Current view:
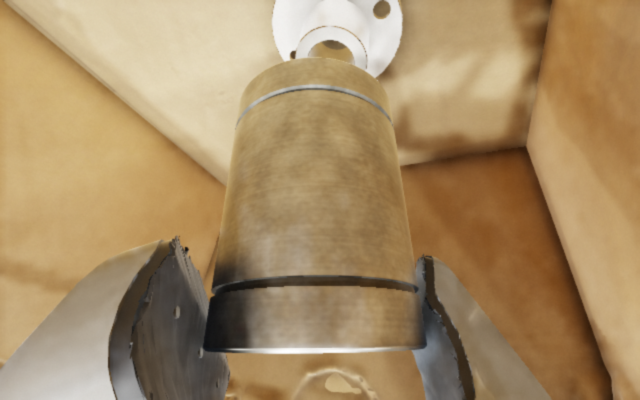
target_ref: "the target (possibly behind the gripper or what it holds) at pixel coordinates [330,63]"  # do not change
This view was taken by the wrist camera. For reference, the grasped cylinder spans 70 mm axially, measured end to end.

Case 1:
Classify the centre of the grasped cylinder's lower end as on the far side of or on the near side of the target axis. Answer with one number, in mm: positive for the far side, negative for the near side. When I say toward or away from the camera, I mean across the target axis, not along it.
+3.3
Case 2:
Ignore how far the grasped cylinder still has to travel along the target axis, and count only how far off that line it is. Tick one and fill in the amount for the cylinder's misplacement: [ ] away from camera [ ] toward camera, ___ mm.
Away from camera, 3.3 mm
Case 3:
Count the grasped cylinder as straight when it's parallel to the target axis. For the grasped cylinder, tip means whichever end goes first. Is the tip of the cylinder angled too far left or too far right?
Too far left
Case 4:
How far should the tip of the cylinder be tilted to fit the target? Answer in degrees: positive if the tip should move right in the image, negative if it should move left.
+8°
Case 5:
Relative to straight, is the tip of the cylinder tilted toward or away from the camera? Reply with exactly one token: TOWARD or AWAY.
TOWARD
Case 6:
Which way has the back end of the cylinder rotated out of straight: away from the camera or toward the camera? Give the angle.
Away from the camera, 5°
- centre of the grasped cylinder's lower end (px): (314, 121)
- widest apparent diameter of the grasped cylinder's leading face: 152 px
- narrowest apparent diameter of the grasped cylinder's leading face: 106 px
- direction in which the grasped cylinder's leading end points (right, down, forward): [-0.01, -0.90, 0.43]
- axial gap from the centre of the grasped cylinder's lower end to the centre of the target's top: 29.0 mm
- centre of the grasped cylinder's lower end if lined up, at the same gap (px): (321, 114)
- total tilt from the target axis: 10°
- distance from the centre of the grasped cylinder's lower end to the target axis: 3.8 mm
